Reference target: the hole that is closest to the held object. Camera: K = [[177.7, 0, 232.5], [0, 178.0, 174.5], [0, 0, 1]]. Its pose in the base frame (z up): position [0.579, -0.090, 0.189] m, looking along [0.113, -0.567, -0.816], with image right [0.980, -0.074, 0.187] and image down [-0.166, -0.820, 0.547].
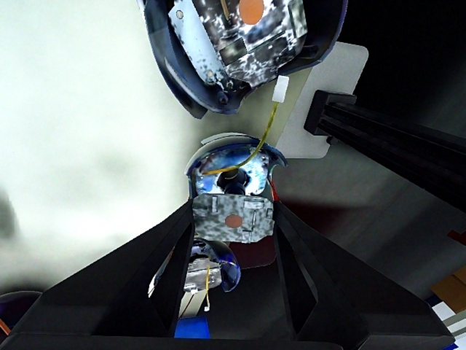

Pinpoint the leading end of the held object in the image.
[235, 190]
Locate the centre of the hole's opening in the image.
[232, 180]
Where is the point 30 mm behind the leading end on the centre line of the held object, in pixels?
[233, 217]
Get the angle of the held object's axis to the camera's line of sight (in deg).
35.1 degrees
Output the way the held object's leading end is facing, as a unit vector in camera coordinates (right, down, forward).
[0.03, -0.50, 0.86]
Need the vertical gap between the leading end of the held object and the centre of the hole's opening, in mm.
10.7 mm
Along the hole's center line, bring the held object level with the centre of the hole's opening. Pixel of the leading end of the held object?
[232, 182]
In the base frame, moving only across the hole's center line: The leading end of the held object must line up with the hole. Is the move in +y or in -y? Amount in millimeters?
+y, 1.8 mm
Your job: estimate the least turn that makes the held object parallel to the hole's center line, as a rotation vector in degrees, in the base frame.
[5, 12, 0]
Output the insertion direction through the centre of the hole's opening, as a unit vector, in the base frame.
[0.00, 0.00, -1.00]
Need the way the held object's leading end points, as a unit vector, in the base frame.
[0.22, -0.08, -0.97]
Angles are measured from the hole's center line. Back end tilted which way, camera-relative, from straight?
Toward the camera.
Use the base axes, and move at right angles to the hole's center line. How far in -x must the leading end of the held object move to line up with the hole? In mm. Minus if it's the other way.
0.0
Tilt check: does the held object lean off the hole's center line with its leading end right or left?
Right
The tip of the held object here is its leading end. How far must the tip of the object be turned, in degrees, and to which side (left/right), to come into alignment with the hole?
11.4 degrees, left
